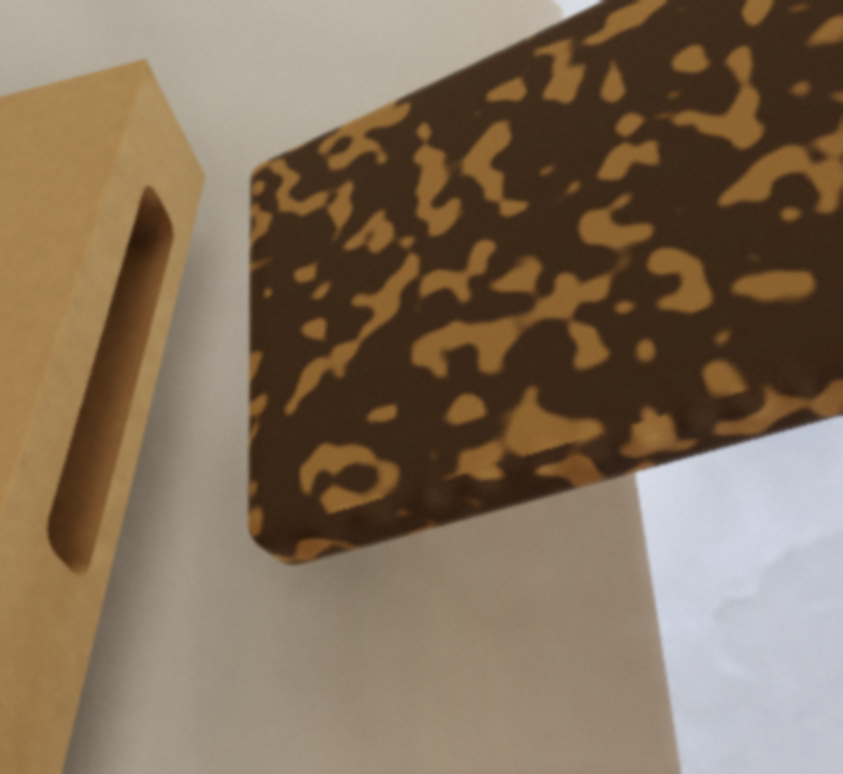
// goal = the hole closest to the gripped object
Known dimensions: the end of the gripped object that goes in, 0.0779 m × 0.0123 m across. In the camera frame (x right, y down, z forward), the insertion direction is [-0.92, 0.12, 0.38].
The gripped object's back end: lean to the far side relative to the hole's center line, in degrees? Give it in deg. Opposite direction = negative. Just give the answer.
-4

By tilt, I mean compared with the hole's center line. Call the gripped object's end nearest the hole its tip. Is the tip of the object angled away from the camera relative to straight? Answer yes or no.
yes

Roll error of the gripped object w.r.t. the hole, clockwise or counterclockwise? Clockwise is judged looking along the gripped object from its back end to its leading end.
counterclockwise

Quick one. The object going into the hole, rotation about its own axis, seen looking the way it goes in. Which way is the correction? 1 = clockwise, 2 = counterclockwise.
1

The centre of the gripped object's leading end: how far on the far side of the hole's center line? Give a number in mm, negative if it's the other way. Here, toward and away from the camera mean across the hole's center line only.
-1.3

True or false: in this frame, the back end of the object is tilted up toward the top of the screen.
True

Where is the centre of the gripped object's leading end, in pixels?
(259, 346)

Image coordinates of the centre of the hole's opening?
(119, 359)

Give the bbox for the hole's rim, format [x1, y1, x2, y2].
[41, 176, 176, 585]

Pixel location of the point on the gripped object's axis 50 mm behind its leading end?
(562, 229)

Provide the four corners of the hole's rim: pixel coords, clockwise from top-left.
(147, 176), (176, 228), (85, 585), (41, 540)

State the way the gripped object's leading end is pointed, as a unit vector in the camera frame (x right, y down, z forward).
[-0.84, 0.31, 0.44]

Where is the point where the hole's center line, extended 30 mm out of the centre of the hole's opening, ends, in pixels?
(283, 336)

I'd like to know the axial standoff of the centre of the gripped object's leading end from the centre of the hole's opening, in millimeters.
26.3 mm

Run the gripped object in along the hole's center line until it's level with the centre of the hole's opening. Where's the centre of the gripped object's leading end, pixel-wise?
(116, 366)

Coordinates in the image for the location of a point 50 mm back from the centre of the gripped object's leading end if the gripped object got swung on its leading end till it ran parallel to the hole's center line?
(582, 301)
